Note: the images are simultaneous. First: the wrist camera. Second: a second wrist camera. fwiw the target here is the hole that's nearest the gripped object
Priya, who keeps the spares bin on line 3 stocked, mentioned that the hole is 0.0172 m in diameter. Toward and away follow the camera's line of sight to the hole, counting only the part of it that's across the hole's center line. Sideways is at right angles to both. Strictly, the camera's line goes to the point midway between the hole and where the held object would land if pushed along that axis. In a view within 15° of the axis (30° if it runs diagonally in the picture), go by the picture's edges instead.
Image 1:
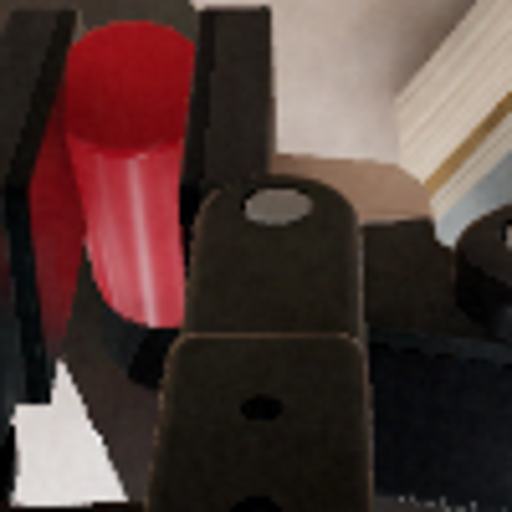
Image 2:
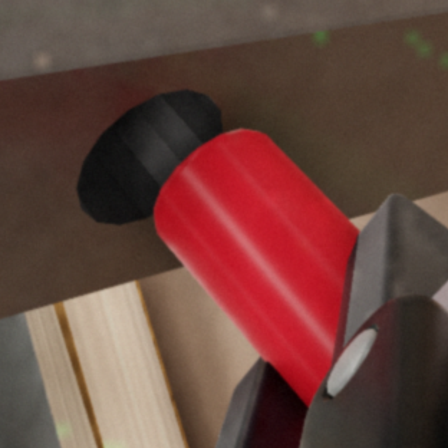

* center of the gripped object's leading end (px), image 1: [165, 271]
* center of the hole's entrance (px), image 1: [179, 321]
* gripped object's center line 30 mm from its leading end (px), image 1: [140, 136]
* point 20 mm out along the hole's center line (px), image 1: [160, 261]
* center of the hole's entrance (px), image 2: [152, 158]
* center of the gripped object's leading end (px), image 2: [207, 178]
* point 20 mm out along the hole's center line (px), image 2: [262, 292]
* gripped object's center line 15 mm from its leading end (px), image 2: [298, 280]
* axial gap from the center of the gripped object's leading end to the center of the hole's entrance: 3.6 mm
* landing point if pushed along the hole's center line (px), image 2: [188, 157]
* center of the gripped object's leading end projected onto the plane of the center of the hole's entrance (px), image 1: [169, 282]
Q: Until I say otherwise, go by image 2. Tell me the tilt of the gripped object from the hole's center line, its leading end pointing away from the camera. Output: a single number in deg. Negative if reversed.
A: -6
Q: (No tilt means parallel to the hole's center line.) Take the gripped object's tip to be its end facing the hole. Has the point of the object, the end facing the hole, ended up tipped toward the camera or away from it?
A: Toward the camera
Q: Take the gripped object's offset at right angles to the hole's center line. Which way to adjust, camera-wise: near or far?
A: Near.
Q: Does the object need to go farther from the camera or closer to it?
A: Closer to the camera, by 4.0 mm.
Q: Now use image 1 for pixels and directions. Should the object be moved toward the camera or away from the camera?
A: toward the camera
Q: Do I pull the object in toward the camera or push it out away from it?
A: Pull it in toward the camera, 5.0 mm.
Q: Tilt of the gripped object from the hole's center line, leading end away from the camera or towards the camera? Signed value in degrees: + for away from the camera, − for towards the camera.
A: -6
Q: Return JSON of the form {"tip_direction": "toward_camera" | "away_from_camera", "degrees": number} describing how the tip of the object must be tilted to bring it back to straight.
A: {"tip_direction": "away_from_camera", "degrees": 6}
